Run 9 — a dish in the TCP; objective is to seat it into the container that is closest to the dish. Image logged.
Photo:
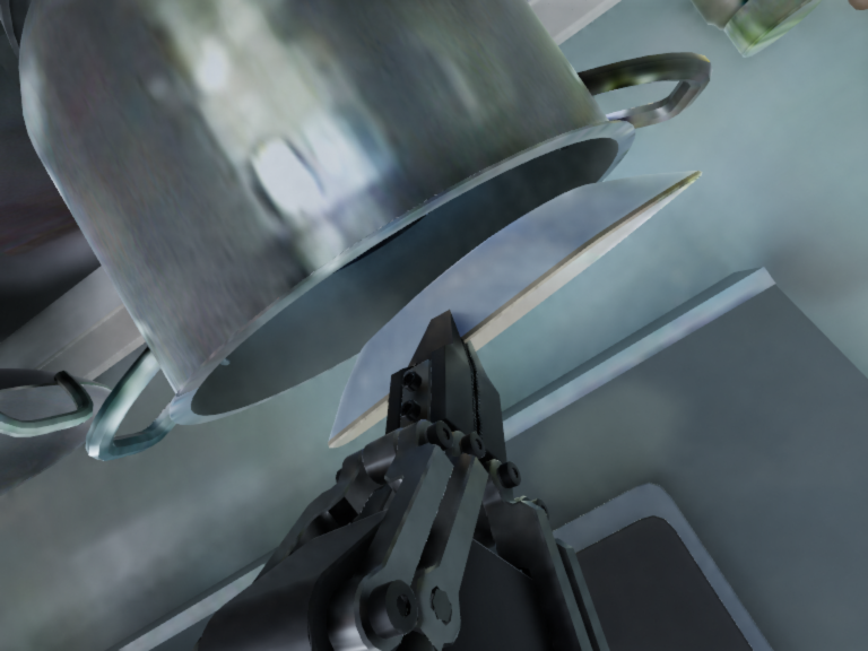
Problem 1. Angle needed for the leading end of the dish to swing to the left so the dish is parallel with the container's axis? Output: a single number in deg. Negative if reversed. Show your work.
Leading end at x=468, y=277
30 mm back along its center line: x=504, y=324
If it were straight, that would be at x=500, y=327
The difference has a component of 4.7 px to the right
At about 2.0 px/mm, that's 4.7 / 2.0 = 2.4 mm
Its rear end leans asin(2.4 / 30) = 5° that way, so its leading end points to the left
Final answer: -5

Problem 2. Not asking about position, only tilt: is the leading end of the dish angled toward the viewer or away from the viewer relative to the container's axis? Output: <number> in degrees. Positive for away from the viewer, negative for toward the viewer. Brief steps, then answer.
If it were straight, the dish would be seen about 83° from end-on
It's seen about 82° from end-on
Its rear end leans 83 - 82 = 1° toward the viewer, so its leading end points away from the viewer
Final answer: +1
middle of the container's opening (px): x=414, y=292
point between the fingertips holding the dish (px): x=445, y=306
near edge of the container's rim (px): x=364, y=251
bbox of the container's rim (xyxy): [191, 137, 617, 414]
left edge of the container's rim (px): x=227, y=412
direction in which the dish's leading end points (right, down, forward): [-0.59, -0.80, 0.11]
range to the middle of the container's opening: 26.7 cm
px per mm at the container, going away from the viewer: 0.3
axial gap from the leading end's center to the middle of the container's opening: 8.9 mm
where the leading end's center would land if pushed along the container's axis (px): x=459, y=262
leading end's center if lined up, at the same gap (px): x=423, y=306
